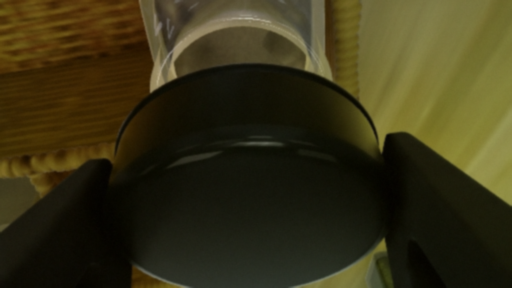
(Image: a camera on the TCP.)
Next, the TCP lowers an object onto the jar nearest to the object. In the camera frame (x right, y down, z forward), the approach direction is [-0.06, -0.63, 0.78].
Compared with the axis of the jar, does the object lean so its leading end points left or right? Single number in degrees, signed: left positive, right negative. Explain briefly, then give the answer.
Leading end at (248, 168)
10 mm back along its center line: (250, 218)
If it were straight, that would be at (251, 212)
The difference has a component of 1.0 px left
At about 6.57 px/mm, that's 1.0 / 6.57 = 0.2 mm
Its tail end leans asin(0.2 / 10) = 1° that way, so its leading end points right
Answer: -1

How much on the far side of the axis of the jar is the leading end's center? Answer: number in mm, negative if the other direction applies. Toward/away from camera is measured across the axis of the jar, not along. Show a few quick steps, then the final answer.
Leading end at (248, 168), jar at (243, 102)
Gap along the axis ≈ 18.3 mm
Pushed straight on, it lands at (244, 108)
Its miss has a component of 6.1 px away from the camera
Scale that way ≈ 4.06 px/mm
Offset = 6.1 / 4.06 = 1.5 mm
Answer: 1.5

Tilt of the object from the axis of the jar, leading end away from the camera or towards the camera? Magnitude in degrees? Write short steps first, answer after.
If it were straight, the object would be seen about 43° from end-on
It's seen about 50° from end-on
Its tail end leans 50 - 43 = 7° away from the camera, so its leading end points towards the camera
Answer: 7° towards

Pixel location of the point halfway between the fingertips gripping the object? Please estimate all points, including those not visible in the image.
(249, 170)

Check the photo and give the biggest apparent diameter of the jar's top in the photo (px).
187

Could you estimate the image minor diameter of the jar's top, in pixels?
158

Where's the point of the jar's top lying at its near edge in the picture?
(236, 10)

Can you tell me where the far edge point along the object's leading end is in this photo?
(252, 233)

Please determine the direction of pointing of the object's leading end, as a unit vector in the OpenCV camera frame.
[-0.05, -0.73, 0.68]

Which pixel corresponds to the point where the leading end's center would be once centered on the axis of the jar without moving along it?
(246, 161)
